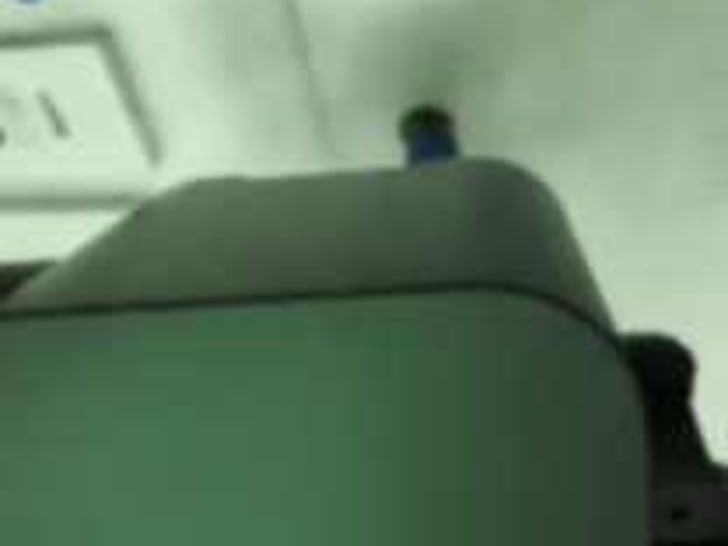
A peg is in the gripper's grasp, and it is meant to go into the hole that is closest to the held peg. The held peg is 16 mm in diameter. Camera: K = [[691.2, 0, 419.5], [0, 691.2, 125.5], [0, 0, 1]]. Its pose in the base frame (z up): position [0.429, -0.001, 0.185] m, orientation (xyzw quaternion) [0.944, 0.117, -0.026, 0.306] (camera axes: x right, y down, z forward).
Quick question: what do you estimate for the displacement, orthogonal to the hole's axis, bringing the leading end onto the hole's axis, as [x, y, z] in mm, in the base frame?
[-2.5, 3.7, 0.0]
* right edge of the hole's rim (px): [457, 136]
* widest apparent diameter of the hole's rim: 59 px
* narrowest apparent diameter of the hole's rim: 48 px

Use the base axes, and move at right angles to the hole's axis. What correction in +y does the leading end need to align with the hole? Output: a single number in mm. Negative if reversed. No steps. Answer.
4
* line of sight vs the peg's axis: 42.0°
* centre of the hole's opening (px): [428, 131]
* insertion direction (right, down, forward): [0.12, -0.57, 0.81]

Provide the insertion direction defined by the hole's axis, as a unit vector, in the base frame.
[0.00, 0.00, -1.00]
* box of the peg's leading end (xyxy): [405, 128, 460, 169]

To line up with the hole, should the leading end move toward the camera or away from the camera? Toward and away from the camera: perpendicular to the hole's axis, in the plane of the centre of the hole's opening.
toward

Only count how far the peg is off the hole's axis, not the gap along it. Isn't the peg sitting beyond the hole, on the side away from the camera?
Yes

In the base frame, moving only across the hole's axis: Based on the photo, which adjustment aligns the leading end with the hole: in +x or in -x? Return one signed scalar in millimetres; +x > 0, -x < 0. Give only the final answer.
-3
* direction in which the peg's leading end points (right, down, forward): [0.02, -0.64, 0.77]

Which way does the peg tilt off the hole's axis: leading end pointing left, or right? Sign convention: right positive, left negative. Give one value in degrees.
-6.6
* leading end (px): [432, 149]

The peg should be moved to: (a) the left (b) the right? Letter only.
a
